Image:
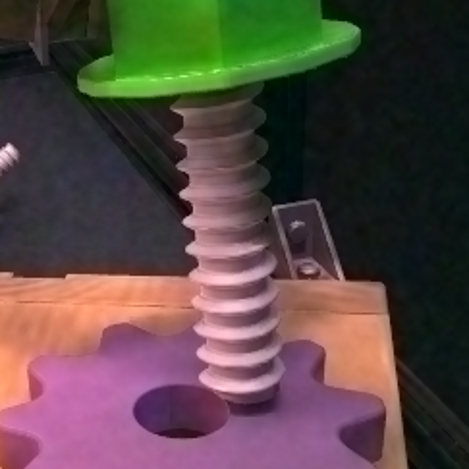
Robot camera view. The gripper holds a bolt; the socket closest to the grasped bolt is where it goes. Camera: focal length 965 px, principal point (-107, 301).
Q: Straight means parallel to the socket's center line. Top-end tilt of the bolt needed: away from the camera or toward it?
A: The top end needs tilting 7° toward the camera.
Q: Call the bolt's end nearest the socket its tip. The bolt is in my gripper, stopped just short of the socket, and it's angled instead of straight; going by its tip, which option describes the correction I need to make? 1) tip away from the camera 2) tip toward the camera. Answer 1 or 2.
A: 1
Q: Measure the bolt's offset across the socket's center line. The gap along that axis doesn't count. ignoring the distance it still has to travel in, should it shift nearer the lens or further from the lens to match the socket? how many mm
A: nearer the lens, 4 mm
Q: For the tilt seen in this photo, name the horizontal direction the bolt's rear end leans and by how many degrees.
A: Left, 5°
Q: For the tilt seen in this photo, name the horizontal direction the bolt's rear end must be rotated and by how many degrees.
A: Right, 5°
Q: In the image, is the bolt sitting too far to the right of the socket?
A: Yes
